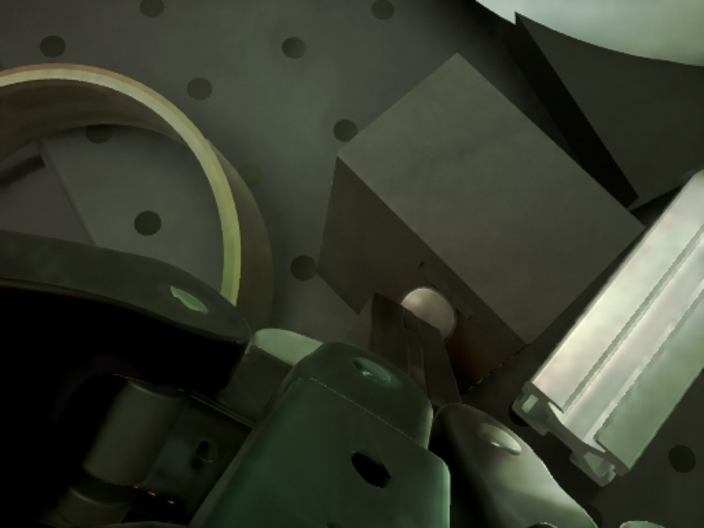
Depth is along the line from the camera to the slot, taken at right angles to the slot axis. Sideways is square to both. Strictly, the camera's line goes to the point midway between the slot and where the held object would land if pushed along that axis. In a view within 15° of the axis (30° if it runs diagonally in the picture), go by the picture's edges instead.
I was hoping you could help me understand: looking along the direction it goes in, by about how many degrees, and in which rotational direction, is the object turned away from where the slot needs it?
8° clockwise
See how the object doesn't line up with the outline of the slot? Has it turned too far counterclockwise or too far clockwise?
clockwise
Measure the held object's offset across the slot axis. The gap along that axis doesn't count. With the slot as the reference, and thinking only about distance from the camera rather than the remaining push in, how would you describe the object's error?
Further from the camera than the target
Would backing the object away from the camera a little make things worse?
Yes
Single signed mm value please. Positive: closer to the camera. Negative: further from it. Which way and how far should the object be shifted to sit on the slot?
1.6
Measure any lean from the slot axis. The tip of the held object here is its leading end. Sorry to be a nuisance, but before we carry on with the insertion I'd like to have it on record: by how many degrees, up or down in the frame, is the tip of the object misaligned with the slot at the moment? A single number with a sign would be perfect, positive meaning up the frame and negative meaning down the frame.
+10°
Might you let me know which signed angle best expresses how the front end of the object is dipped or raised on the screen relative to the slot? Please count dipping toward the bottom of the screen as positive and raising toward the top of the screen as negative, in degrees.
-10°
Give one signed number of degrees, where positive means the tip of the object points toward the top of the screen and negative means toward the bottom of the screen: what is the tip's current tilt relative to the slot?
10
